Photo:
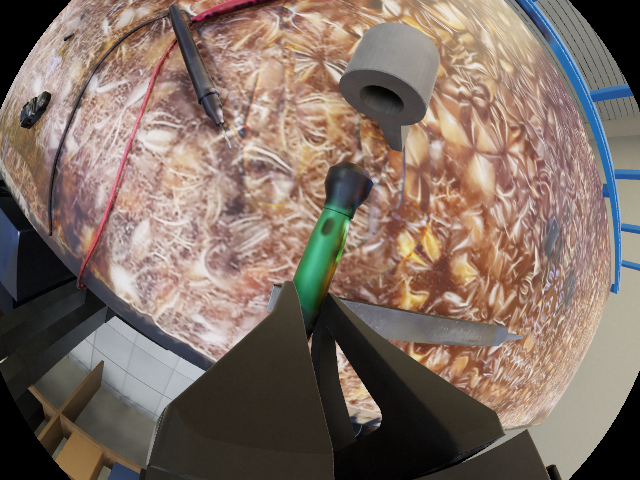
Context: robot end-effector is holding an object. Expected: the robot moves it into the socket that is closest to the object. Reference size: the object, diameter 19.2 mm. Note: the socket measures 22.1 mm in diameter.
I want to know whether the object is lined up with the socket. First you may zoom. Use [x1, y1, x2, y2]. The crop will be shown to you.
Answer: [200, 50, 510, 360]
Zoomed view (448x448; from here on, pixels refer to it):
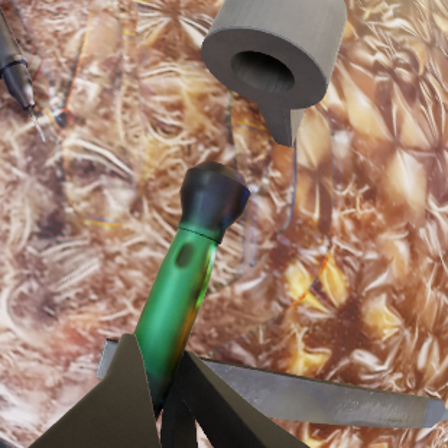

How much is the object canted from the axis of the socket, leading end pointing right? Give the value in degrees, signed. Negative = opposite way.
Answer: -2

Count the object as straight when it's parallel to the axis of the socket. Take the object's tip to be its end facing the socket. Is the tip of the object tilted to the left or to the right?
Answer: The tip is tilted to the left.

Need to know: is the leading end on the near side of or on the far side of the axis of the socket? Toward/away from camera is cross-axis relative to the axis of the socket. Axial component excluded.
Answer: near side

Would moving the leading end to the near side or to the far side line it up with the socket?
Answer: far side

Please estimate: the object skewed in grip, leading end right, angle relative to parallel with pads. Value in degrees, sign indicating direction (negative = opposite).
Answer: 1

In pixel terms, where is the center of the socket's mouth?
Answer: (262, 72)

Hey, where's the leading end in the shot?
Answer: (222, 171)

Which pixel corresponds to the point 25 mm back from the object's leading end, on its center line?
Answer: (192, 254)

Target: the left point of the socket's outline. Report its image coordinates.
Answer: (230, 60)

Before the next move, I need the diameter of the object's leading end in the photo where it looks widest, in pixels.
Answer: 56

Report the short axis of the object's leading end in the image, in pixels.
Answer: 16

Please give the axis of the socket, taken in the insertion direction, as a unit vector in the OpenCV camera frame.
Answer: [0.38, -0.92, -0.05]

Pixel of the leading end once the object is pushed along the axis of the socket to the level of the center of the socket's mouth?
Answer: (266, 65)

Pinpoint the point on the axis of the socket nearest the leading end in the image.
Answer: (220, 175)

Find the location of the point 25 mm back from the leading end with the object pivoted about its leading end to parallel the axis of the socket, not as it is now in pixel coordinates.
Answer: (189, 252)
